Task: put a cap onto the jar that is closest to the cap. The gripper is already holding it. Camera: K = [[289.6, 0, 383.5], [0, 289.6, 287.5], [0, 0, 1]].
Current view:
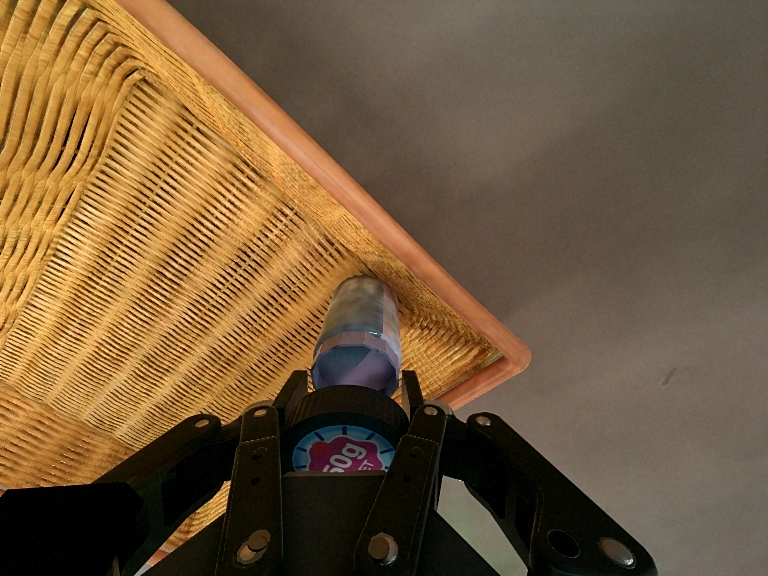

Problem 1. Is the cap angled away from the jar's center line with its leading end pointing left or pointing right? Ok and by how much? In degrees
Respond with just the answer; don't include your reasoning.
Left, 0.7°
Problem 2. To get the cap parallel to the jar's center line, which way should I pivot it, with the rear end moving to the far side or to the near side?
Far side
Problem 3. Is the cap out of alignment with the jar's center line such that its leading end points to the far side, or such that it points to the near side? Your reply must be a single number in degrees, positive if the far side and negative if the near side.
3.6
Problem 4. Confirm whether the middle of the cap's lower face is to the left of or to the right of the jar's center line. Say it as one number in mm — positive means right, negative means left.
0.4
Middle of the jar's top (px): [355, 379]
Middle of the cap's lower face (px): [348, 432]
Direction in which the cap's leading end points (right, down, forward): [-0.01, -0.40, 0.92]
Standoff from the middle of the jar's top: 29.6 mm
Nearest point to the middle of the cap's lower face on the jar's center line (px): [347, 431]
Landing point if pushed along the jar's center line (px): [355, 380]
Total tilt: 3.6°
